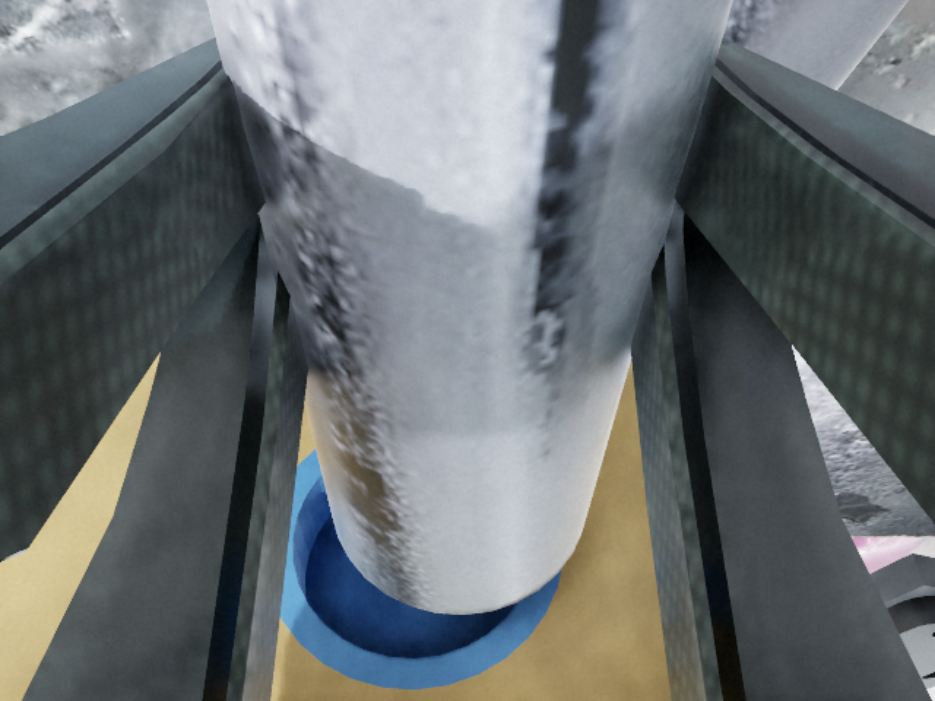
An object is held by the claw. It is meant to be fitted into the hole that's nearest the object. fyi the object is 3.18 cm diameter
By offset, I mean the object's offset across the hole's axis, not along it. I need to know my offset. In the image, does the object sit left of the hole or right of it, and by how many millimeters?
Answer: Right of it, 6.0 mm

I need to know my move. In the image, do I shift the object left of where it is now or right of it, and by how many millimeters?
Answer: Left of it, 6.0 mm

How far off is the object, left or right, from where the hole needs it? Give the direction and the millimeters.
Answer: 6.0 mm right

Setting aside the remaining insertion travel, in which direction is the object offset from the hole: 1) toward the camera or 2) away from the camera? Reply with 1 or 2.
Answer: 1

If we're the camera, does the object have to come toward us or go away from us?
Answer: away from us

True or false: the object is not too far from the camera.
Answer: True
